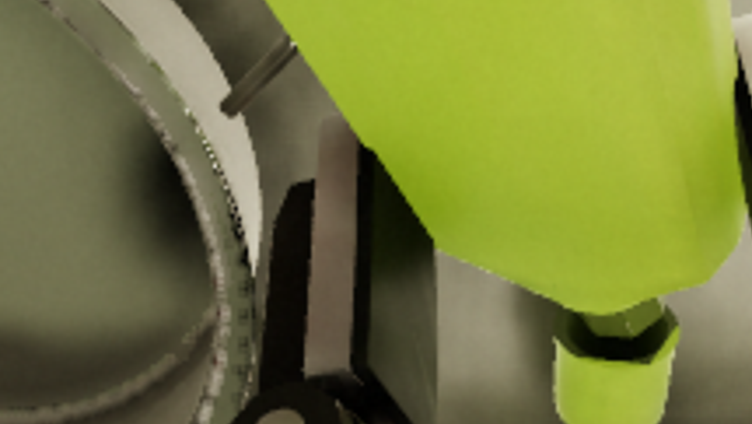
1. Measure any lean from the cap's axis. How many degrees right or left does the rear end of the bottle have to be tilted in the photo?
12° right.
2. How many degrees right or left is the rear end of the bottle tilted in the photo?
12° left.
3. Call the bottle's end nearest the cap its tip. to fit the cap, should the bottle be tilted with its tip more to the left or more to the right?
left
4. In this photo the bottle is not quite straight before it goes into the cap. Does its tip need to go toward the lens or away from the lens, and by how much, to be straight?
Toward the lens, 26°
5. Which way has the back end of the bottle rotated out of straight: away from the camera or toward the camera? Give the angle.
Toward the camera, 26°
